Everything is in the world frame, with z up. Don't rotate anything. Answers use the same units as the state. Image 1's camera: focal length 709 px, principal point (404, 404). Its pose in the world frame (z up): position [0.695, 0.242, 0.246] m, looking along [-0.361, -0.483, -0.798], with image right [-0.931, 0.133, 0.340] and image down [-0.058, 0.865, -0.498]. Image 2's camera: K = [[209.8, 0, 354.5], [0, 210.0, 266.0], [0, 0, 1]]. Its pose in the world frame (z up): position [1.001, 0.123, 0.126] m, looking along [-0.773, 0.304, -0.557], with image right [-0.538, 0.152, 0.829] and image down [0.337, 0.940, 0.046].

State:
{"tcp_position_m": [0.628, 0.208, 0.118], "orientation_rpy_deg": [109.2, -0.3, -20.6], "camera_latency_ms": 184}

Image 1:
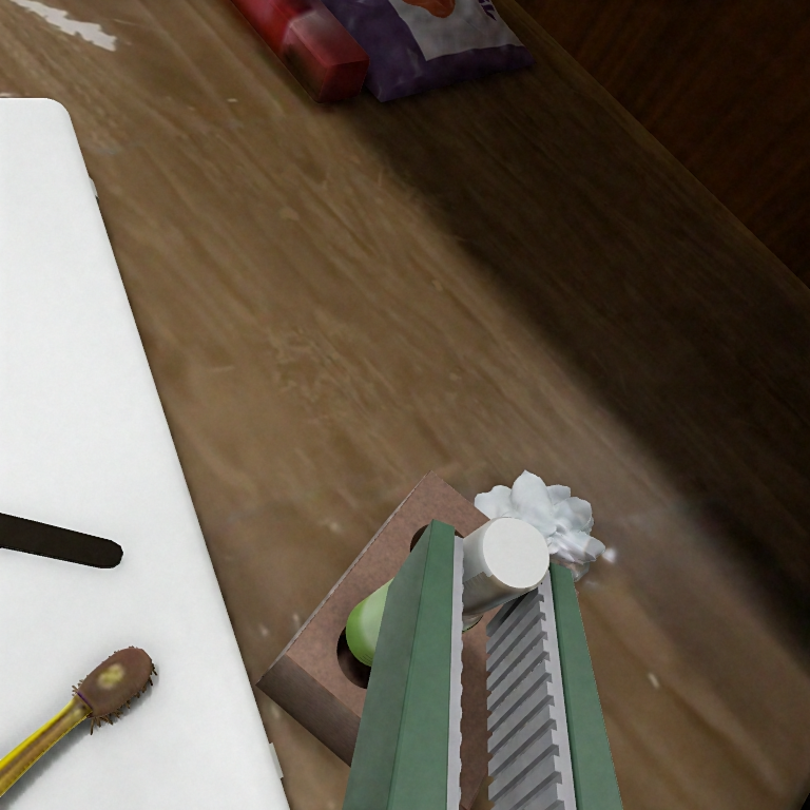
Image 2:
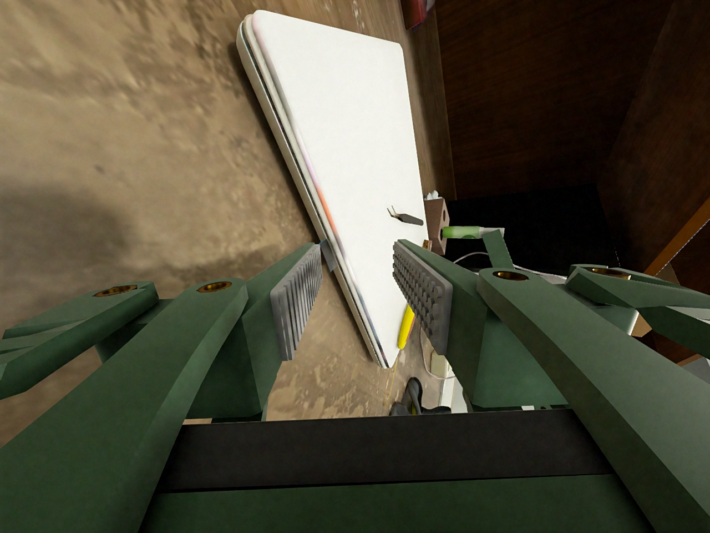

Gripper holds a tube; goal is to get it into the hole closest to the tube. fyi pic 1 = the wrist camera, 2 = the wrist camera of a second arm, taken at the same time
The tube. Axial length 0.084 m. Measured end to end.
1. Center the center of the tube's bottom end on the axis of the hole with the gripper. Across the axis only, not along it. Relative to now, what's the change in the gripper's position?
[0.001, 0.004, 0.000]
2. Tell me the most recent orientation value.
[109.2, -0.3, -20.6]
